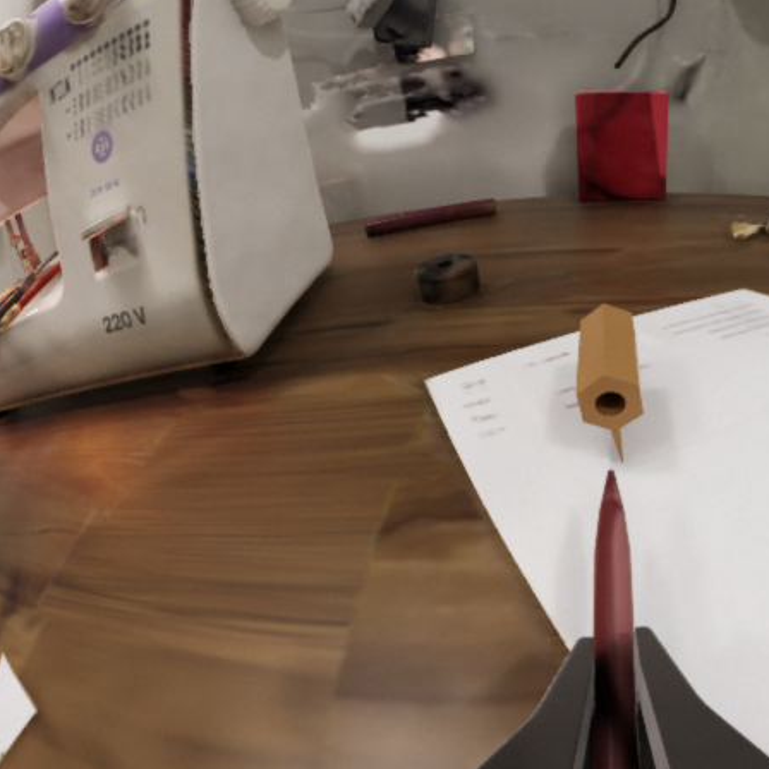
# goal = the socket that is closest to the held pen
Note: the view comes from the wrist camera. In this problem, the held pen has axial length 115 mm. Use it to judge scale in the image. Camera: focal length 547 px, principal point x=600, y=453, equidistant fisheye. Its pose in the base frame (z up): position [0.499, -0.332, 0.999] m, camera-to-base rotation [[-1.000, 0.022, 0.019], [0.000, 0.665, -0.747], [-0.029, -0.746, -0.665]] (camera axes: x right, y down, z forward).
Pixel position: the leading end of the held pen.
x=610, y=471
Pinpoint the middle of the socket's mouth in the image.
x=610, y=404
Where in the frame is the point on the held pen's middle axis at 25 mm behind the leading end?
x=612, y=538
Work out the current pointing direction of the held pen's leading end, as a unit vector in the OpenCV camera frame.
[0.00, -0.67, 0.74]
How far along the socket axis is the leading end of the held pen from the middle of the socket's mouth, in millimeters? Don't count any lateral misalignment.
32.8 mm
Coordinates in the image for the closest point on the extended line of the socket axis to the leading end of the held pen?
x=611, y=471
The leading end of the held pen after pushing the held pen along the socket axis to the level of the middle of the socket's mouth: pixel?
x=609, y=403
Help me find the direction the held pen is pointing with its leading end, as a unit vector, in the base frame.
[0.00, -1.00, 0.01]
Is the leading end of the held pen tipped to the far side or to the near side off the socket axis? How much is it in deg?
0°
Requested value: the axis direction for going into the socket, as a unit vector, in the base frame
[0.00, -1.00, 0.00]
